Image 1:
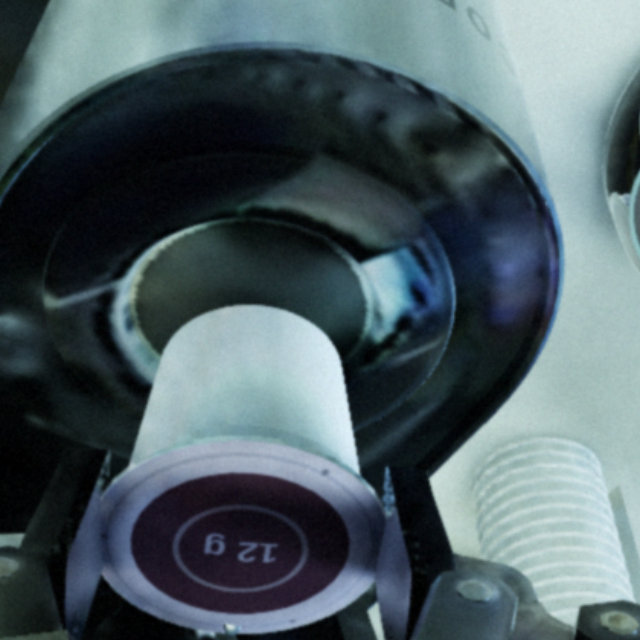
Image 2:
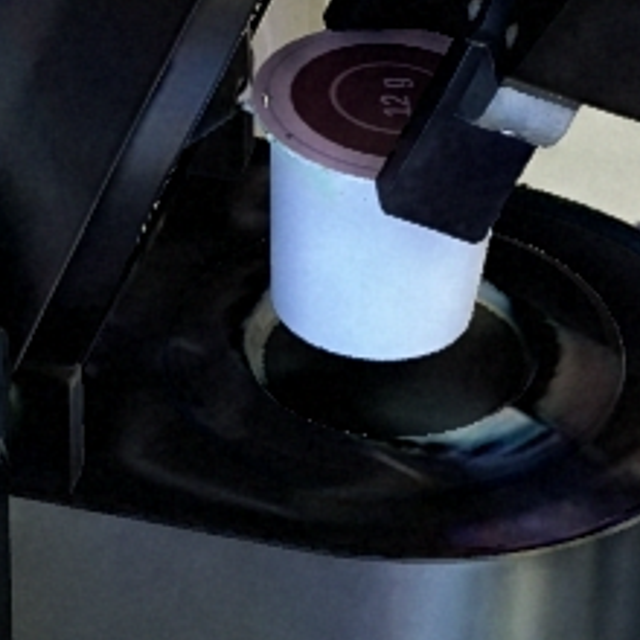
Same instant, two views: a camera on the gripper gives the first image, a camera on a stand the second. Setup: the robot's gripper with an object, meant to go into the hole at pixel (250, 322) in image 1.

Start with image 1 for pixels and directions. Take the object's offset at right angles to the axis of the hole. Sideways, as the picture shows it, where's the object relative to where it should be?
Too far right
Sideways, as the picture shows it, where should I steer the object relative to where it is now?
Further left
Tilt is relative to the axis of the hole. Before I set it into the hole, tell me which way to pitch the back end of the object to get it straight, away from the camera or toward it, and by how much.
Away from the camera by 4°
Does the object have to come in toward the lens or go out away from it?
in
